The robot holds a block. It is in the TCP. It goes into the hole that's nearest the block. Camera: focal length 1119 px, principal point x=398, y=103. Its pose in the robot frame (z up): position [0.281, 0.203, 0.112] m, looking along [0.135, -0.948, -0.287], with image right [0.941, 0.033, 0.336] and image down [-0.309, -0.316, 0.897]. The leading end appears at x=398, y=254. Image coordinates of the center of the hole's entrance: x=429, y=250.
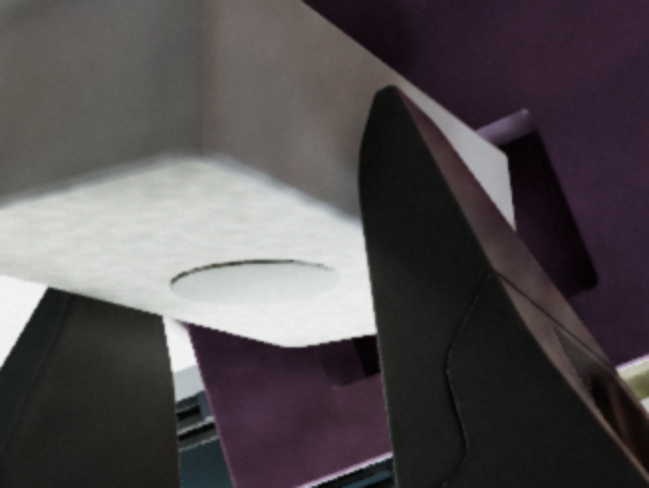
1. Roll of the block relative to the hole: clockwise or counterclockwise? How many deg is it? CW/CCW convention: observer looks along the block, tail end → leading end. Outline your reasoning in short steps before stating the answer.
Across its leading end, its midline runs from x=393, y=183 to x=404, y=329
Matched to the hole, that would run from x=380, y=188 to x=418, y=325
So it's rolled about 12° clockwise
=> 12° clockwise

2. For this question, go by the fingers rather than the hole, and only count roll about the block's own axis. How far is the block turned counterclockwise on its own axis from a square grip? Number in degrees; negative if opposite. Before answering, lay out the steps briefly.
Across its leading end, its midline runs from x=393, y=183 to x=404, y=329
Square in the fingers, that would run from x=379, y=188 to x=419, y=325
So it's rolled about 13° clockwise
=> -13

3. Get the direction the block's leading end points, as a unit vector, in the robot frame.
[0.44, -0.88, 0.20]

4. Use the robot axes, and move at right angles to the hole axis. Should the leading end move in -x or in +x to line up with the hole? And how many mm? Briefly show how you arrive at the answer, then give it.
Move down in the image ≈ -1.2 mm, along [-0.46, -0.19, 0.87]
Move away from the camera ≈ -2.7 mm, along [-0.80, -0.33, -0.50]
x: -1.2 × -0.46 + -2.7 × -0.8 = 2.7 mm
=> 2.7 mm +x

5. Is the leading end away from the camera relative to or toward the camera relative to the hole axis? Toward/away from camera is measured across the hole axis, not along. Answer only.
Away

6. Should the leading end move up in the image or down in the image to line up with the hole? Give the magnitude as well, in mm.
1.2 mm up

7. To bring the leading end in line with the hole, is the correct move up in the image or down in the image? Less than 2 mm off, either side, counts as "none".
none

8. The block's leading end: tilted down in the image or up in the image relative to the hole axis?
Down

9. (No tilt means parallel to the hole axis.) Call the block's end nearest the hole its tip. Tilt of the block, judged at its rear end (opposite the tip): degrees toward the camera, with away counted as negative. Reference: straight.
-9°

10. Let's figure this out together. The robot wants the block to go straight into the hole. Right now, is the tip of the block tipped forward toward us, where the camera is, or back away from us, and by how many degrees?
Forward toward us, 9 degrees.

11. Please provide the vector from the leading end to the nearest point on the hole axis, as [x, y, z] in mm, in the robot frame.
[2.7, 1.1, 0.3]

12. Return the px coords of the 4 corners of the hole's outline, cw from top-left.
x=274, y=220, x=528, y=107, x=601, y=284, x=331, y=391

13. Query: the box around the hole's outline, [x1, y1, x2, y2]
[274, 107, 601, 391]

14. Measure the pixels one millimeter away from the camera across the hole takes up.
6.7

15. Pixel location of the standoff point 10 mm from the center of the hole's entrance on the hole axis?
x=405, y=246

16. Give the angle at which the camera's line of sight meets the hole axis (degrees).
18

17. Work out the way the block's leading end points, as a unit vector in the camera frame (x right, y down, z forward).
[0.45, 0.32, 0.83]

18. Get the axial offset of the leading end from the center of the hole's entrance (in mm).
4.8

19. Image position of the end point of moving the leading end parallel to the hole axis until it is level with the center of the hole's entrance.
x=410, y=256

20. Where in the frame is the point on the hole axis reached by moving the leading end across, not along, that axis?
x=418, y=248
